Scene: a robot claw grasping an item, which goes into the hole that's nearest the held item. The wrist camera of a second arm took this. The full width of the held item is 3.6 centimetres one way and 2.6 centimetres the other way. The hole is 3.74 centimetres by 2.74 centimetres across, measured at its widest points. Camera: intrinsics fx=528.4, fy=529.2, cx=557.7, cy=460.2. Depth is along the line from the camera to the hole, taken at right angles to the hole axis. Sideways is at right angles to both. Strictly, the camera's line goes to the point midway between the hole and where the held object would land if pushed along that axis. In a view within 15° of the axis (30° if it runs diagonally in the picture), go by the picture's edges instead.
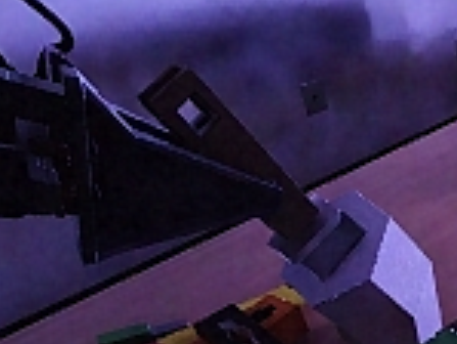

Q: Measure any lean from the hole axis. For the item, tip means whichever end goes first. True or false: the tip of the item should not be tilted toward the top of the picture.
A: False
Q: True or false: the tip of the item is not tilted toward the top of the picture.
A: True
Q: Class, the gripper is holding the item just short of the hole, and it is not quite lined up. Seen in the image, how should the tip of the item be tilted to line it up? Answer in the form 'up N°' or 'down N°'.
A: up 6°
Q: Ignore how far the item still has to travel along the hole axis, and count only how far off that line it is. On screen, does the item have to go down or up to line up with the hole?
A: Up
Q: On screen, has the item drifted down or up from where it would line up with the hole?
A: Down
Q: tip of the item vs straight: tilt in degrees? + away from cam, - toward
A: -11°
